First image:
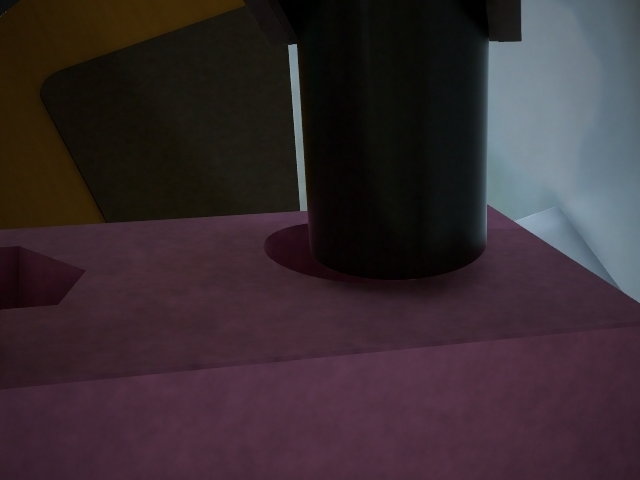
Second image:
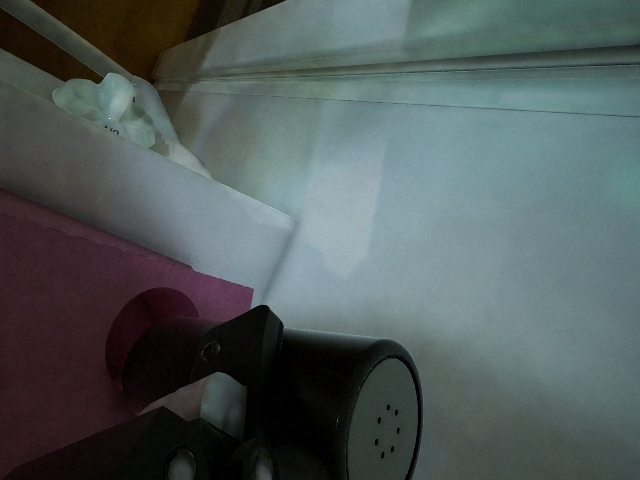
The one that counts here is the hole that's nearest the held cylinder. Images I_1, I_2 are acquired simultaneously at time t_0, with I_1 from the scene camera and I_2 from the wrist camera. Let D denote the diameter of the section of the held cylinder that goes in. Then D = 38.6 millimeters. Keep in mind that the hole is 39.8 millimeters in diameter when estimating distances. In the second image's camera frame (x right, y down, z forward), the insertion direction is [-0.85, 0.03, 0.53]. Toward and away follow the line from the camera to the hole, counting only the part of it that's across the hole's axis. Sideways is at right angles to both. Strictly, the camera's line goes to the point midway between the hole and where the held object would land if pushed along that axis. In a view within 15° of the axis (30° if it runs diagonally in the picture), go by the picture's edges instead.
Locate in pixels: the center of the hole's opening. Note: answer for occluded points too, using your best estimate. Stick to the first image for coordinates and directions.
(354, 250)

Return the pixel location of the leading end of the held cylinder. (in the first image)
(397, 244)

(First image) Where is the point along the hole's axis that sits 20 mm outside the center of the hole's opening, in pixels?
(361, 163)

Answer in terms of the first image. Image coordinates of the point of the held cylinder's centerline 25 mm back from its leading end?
(395, 133)

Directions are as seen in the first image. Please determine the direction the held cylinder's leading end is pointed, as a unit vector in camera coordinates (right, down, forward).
[0.04, 0.92, 0.39]

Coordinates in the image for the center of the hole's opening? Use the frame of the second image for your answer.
(159, 341)

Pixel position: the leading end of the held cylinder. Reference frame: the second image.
(173, 367)

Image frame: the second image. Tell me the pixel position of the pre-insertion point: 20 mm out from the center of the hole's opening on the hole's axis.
(195, 347)

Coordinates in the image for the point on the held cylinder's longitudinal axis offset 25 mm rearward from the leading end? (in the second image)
(214, 379)

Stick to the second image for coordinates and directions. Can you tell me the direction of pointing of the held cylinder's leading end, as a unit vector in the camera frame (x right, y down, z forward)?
[-0.77, 0.05, 0.63]

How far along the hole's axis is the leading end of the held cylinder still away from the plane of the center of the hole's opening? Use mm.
4.1 mm

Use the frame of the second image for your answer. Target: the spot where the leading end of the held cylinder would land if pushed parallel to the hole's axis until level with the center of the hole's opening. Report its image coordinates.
(167, 365)

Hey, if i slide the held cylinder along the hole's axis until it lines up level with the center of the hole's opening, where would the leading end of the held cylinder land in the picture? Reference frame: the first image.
(396, 262)

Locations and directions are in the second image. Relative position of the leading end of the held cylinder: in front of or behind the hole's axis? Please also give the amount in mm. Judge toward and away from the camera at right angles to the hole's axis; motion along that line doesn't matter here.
6.9 mm behind

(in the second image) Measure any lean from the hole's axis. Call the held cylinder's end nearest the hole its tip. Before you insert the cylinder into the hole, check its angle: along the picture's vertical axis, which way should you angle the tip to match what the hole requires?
Down

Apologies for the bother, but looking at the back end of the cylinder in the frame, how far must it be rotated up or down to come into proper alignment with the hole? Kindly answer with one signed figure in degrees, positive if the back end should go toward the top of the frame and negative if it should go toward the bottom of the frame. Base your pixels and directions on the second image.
+2°

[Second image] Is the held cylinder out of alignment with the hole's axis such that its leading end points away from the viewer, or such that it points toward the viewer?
Away

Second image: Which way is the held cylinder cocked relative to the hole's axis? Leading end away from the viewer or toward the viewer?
Away
